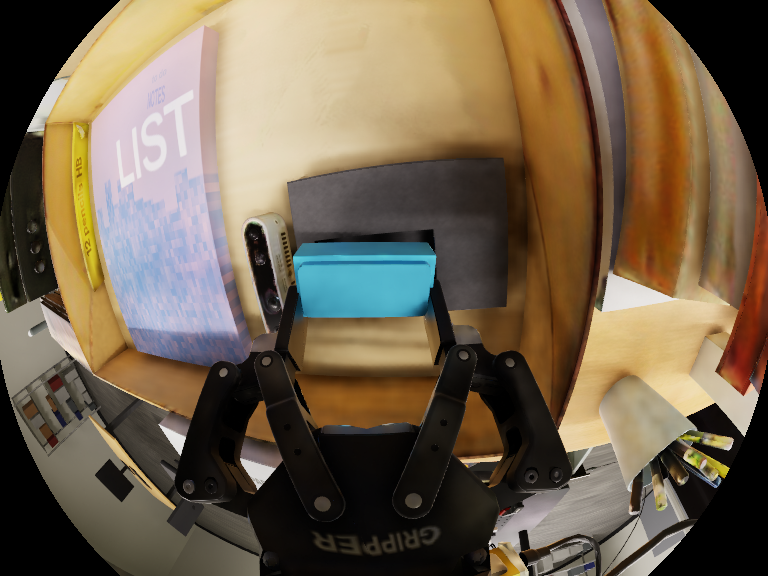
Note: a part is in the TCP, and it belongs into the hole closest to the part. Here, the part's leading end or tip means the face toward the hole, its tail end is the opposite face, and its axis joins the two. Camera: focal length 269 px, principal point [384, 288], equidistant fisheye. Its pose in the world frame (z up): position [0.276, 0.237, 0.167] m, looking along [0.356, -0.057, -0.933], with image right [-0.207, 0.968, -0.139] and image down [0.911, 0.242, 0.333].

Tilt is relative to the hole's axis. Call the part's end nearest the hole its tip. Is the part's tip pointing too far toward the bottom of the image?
No

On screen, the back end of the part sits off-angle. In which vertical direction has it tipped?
Down

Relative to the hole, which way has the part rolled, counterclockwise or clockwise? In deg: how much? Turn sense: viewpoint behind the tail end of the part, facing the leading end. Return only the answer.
clockwise, 8°

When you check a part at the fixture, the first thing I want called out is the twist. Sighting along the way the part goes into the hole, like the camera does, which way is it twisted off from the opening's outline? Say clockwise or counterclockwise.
clockwise

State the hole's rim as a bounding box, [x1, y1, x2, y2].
[314, 229, 437, 299]

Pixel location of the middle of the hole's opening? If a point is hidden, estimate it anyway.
[375, 266]

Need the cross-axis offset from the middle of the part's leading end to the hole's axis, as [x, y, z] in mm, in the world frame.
[0.2, 3.1, 0.0]

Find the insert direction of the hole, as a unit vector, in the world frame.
[0.00, 0.00, -1.00]

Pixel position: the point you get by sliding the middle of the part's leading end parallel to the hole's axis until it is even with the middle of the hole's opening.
[370, 264]

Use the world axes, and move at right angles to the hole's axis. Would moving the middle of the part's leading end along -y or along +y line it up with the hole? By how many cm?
+y, 0.31 cm

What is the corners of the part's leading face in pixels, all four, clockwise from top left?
[302, 243], [427, 242], [423, 297], [308, 298]

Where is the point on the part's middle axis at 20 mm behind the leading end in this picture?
[364, 288]

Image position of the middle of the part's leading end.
[365, 271]

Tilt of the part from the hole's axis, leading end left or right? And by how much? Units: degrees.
left, 11°

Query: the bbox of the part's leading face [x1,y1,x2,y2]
[302, 242, 427, 298]

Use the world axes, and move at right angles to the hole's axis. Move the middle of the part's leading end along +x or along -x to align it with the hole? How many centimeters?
+x, 0.02 cm
